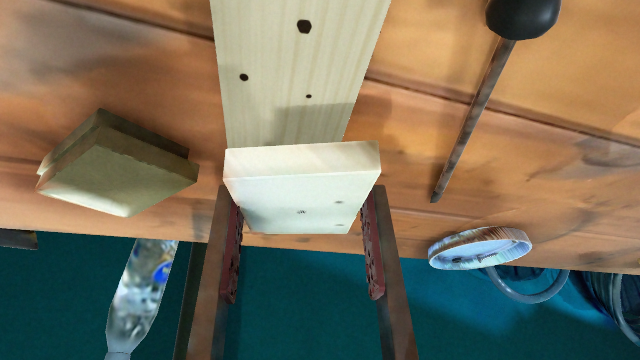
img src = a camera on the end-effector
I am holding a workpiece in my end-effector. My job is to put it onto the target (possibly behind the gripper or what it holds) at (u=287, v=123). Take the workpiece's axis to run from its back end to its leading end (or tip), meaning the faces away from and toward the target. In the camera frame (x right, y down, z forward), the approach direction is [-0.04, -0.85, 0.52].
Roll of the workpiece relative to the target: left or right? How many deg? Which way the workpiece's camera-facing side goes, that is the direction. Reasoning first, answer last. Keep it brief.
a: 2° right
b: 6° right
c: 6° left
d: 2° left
Across its leading end, its midline runs from (240, 186) to (358, 186)
Matched to the target, that would run from (240, 184) to (356, 188)
So it's rolled about 6° left
Answer: c
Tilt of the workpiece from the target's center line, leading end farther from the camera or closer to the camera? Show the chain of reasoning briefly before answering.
Leading end at (300, 186)
10 mm back along its center line: (300, 209)
If it were straight, that would be at (300, 207)
The difference has a component of 1.6 px farther from the camera
At about 1.11 px/mm, that's 1.6 / 1.11 = 1.4 mm
Its back end leans asin(1.4 / 10) = 8° that way, so its leading end points closer to the camera
Answer: closer
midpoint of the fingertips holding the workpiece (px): (303, 197)
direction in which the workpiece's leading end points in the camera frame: [-0.03, -0.92, 0.39]
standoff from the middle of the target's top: 34.8 mm
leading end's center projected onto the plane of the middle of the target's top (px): (299, 123)
